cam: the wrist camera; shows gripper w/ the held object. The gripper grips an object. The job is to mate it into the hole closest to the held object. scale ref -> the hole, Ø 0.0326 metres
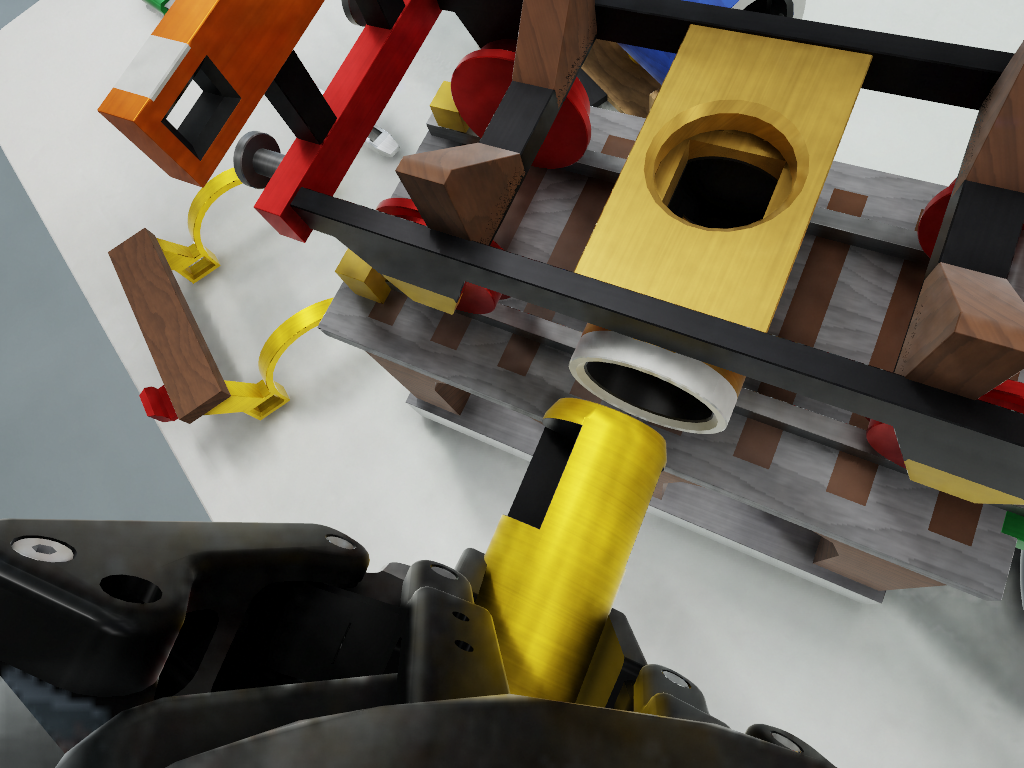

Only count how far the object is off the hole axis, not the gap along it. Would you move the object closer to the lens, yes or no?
Yes
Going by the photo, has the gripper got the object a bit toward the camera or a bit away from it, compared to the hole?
A bit away from the camera, 2.8 mm.
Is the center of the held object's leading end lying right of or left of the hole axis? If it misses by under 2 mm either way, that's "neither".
Left
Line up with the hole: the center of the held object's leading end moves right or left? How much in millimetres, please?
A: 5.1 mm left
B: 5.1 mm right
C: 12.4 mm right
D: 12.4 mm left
B
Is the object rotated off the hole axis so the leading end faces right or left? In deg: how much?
Left, 1.2°
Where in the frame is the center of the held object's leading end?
(611, 422)
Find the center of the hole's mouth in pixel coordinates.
(644, 396)
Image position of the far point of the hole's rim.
(637, 411)
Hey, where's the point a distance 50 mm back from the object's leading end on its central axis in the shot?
(533, 615)
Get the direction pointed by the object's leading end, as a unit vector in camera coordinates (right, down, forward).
[0.40, -0.89, 0.21]
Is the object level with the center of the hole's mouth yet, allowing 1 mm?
No
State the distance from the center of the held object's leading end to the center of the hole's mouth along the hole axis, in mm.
8.7 mm
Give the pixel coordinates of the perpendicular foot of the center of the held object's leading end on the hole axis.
(631, 428)
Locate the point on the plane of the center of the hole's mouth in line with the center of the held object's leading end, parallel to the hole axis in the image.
(624, 391)
